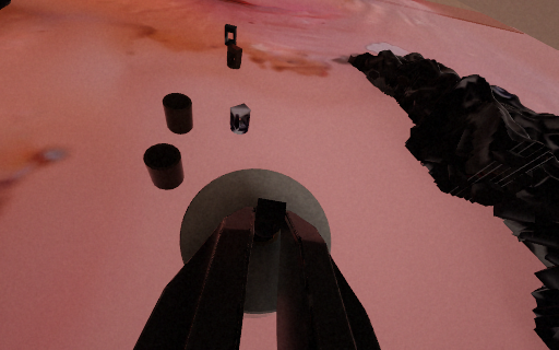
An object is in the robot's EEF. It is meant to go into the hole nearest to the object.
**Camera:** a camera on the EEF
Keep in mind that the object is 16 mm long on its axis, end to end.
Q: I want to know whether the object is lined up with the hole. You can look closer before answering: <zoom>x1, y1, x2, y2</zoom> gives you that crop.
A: <zoom>200, 160, 310, 270</zoom>
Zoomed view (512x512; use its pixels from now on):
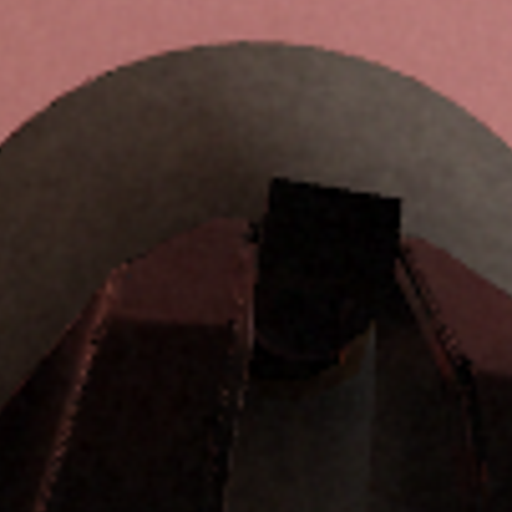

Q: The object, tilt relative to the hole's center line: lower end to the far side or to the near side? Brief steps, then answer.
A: If it were straight, the object would be seen about 26° from end-on
It's seen about 18° from end-on
Its back end leans 26 - 18 = 8° to the near side, so its lower end points to the far side
Answer: Far side

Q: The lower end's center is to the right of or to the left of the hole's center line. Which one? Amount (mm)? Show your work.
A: Lower end at [304, 296], hole at [280, 307]
Gap along the axis ≈ 3.3 mm
Pushed straight in, it lands at [299, 312]
Its miss has a component of 19.3 px right
Scale that way ≈ 11.21 px/mm
Offset = 19.3 / 11.21 = 1.7 mm
Answer: 1.7 mm right
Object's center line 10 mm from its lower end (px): [320, 258]
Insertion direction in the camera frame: [-0.18, 0.60, 0.78]
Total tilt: 8 degrees
